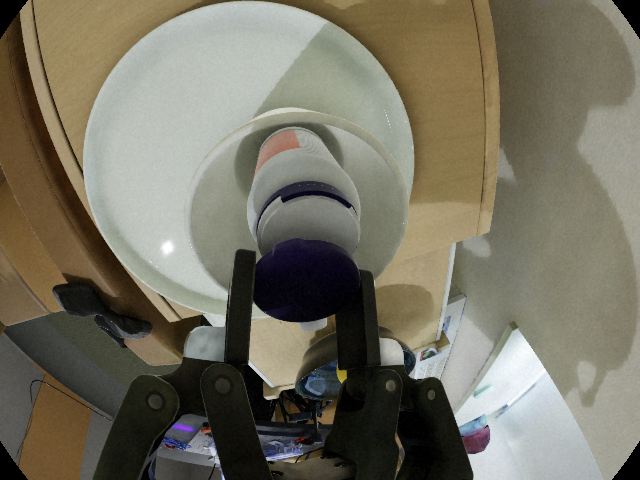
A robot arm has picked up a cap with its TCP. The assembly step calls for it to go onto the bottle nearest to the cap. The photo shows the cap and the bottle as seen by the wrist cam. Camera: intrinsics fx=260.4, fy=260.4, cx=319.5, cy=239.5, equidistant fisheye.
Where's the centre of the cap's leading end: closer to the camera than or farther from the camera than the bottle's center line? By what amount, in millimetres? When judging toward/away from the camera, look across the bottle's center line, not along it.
10 mm farther

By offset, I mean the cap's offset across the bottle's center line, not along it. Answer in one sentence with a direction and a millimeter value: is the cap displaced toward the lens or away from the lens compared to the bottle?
It is displaced 10 mm away from the lens.

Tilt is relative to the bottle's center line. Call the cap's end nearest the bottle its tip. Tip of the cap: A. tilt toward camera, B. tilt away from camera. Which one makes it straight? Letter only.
B

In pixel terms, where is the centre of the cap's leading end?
(304, 281)

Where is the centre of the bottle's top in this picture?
(310, 243)

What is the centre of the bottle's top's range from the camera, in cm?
9.2 cm

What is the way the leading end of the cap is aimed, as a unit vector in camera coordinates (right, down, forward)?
[-0.16, -0.61, 0.78]

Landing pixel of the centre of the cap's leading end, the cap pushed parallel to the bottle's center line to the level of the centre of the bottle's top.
(302, 266)
